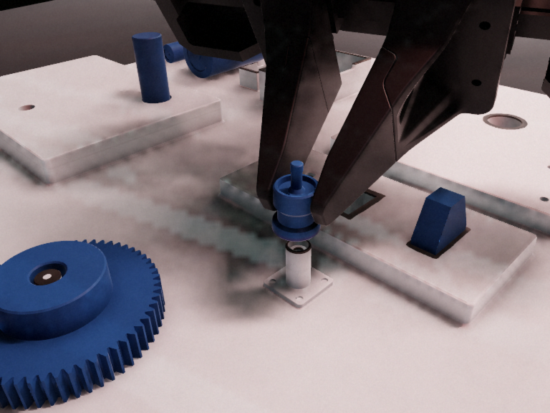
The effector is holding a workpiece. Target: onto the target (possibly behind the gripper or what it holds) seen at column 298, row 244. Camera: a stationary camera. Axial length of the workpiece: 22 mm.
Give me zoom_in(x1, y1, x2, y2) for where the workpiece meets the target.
zoom_in(180, 100, 400, 320)
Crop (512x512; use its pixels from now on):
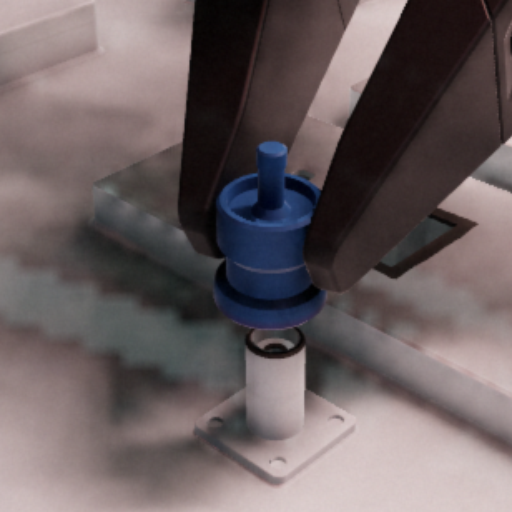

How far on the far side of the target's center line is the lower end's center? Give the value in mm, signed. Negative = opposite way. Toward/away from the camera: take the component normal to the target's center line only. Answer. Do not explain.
-7

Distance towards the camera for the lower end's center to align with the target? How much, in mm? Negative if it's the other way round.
-7
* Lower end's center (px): (270, 297)
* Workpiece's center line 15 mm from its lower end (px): (271, 197)
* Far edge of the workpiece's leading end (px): (270, 264)
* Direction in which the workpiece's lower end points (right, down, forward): [0.02, 0.82, 0.57]
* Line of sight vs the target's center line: 54°
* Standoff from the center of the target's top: 11 mm
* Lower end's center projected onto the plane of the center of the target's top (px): (270, 368)
